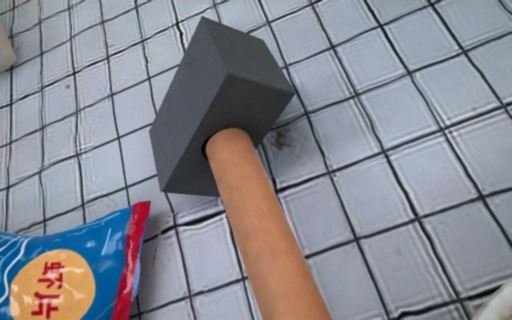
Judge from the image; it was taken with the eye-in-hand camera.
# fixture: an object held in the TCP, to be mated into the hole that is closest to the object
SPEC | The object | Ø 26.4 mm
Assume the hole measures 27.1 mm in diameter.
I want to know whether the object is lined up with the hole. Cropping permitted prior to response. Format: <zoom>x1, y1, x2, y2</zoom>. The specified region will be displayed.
<zoom>90, 70, 310, 290</zoom>
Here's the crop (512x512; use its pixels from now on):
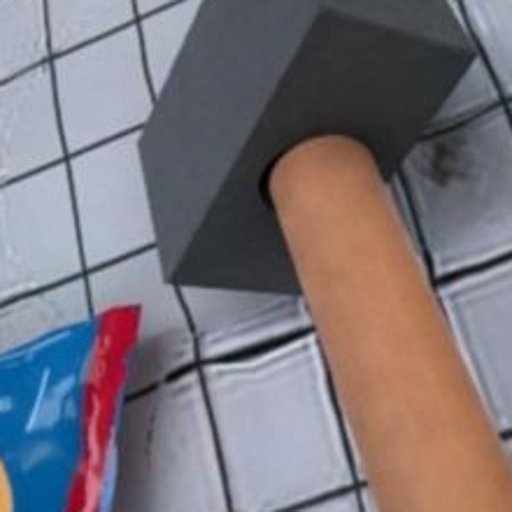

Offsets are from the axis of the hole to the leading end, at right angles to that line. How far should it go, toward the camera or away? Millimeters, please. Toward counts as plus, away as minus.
-2.2 mm

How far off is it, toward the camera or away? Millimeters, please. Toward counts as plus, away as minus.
+2.2 mm

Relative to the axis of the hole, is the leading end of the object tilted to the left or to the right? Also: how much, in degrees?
1° left

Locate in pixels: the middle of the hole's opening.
[312, 179]

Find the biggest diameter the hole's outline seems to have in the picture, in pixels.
109

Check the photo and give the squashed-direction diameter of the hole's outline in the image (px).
73

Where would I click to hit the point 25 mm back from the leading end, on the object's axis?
[351, 250]

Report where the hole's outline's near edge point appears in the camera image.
[298, 143]

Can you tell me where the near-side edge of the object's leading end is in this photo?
[308, 138]

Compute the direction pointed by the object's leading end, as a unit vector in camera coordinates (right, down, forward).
[-0.32, -0.72, 0.61]

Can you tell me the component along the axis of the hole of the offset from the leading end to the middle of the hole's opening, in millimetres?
1.3

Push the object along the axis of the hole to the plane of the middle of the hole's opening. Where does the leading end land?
[319, 170]

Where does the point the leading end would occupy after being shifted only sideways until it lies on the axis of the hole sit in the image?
[313, 182]
